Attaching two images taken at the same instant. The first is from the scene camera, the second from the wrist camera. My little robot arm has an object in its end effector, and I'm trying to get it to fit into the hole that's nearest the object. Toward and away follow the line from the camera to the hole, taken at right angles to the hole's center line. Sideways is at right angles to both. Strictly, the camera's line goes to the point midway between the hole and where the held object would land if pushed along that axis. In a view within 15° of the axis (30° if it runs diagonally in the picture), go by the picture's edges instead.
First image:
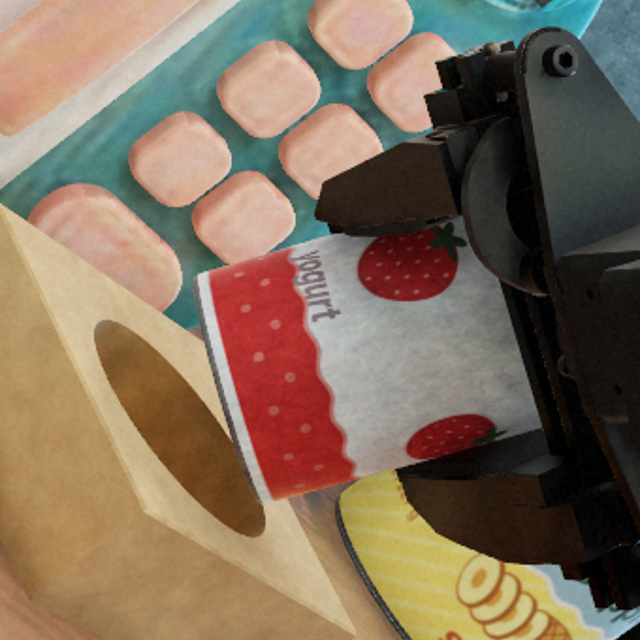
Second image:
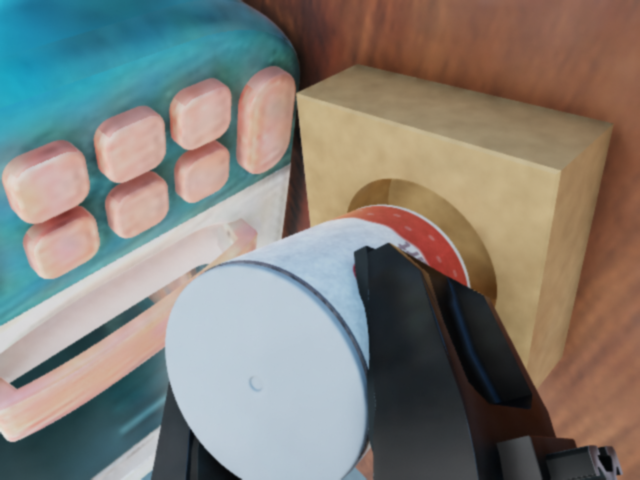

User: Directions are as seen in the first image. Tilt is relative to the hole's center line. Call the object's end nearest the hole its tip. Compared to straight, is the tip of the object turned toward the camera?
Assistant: Yes
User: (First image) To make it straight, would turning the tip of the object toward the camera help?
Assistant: No
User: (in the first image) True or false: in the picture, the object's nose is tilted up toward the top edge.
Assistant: True
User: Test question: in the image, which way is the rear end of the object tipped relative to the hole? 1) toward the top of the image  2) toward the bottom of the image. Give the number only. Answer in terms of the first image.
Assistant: 2
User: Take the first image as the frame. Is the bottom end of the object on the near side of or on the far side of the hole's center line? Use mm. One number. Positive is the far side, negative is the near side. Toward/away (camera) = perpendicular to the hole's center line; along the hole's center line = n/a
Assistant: -1
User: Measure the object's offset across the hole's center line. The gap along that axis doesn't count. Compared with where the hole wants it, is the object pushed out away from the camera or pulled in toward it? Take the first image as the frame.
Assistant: Pulled in
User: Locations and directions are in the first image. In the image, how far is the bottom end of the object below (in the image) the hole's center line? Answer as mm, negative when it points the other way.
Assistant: 0
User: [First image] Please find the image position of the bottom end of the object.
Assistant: x=225, y=390
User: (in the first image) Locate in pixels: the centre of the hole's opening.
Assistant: x=180, y=427
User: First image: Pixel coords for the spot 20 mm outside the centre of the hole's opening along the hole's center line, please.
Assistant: x=264, y=364
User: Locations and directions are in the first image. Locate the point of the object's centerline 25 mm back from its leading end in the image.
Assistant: x=356, y=353
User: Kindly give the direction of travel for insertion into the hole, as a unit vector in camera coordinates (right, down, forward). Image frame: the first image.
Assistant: [-0.76, 0.59, 0.28]
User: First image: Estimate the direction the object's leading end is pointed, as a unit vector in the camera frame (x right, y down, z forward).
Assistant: [-0.95, 0.27, 0.12]
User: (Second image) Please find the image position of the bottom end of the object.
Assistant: x=389, y=286
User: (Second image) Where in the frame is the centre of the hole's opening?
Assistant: x=414, y=261
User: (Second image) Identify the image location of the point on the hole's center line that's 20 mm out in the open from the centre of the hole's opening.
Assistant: x=368, y=300
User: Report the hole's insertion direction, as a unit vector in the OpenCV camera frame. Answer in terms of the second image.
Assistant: [0.68, -0.47, 0.56]
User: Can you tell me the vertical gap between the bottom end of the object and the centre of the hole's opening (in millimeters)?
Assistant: 11
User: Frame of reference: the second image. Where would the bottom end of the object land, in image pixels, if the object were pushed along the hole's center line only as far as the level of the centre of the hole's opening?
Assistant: x=415, y=264
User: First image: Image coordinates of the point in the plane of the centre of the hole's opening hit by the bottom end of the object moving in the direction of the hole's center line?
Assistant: x=178, y=426
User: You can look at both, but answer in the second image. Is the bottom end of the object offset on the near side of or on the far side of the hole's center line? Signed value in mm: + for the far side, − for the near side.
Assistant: 1
